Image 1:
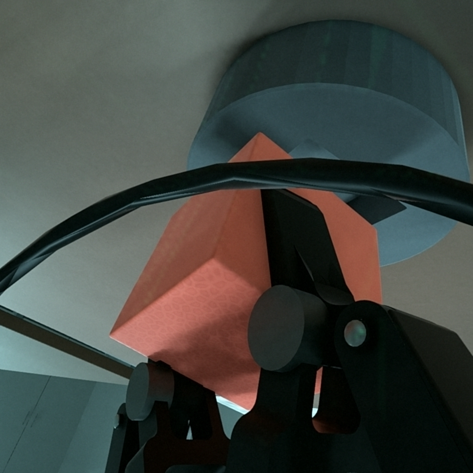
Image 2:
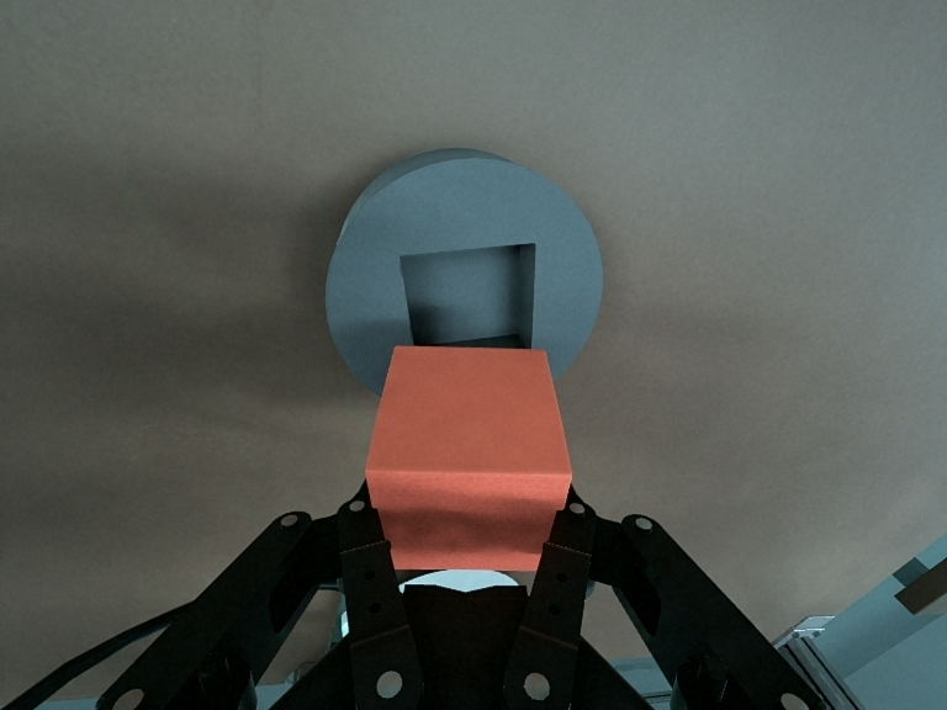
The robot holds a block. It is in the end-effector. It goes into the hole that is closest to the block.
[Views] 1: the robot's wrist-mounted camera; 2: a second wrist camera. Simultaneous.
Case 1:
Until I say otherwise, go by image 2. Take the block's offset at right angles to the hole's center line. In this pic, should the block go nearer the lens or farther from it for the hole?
Nearer
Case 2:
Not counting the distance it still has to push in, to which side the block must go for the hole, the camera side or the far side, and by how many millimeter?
To the camera side, 25 mm.
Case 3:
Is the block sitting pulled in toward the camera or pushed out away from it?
Pushed out away from the camera, 25 mm.
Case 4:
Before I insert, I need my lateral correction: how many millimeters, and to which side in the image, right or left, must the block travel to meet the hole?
14 mm, right
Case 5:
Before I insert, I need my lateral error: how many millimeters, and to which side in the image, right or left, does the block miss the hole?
14 mm, left
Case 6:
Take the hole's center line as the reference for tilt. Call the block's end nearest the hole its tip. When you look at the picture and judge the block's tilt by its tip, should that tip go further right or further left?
The tip should go further left.
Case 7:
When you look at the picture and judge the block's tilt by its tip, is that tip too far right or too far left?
The tip is too far right.
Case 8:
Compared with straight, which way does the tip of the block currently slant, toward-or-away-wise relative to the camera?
Toward the camera
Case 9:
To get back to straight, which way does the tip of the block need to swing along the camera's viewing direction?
Away from the camera
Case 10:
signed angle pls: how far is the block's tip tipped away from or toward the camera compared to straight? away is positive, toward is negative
-3°
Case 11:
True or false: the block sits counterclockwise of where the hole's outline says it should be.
False.
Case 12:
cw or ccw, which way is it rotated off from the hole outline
cw
